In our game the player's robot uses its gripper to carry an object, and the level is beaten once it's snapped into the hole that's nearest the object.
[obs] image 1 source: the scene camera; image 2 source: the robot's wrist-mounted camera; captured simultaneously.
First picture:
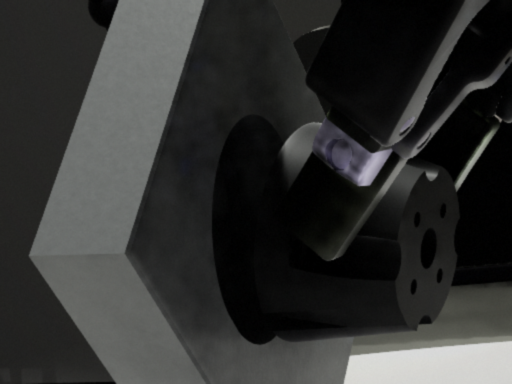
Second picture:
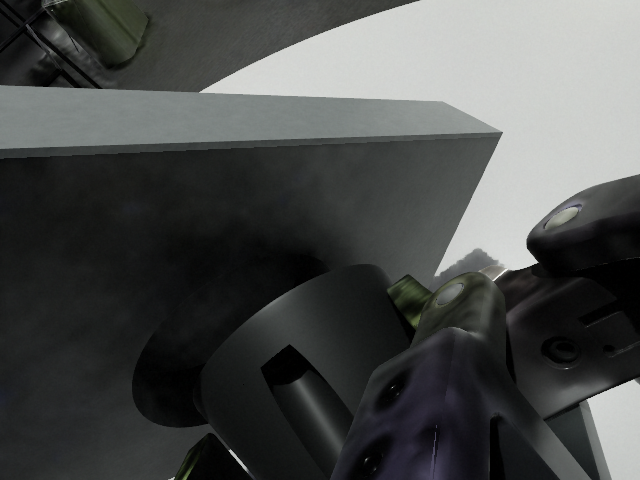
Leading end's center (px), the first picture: [305, 232]
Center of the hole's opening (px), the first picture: [258, 229]
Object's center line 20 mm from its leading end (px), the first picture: [369, 240]
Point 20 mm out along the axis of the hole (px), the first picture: [325, 227]
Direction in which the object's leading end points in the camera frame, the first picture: [-0.88, -0.11, 0.46]
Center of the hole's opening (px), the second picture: [248, 346]
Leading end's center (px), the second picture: [299, 343]
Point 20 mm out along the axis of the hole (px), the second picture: [285, 399]
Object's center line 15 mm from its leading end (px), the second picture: [329, 389]
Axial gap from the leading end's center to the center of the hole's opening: 0.96 cm
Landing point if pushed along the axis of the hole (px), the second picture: [281, 321]
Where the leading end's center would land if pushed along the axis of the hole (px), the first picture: [274, 233]
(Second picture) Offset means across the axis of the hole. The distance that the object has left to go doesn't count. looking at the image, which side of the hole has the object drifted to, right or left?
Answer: right
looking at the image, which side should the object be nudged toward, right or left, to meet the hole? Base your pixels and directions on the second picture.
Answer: left
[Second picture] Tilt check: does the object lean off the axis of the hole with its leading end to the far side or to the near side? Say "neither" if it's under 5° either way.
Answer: Near side
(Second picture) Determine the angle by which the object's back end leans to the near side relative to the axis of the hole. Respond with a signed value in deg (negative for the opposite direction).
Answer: -9
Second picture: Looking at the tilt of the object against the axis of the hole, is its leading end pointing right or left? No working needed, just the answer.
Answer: Right
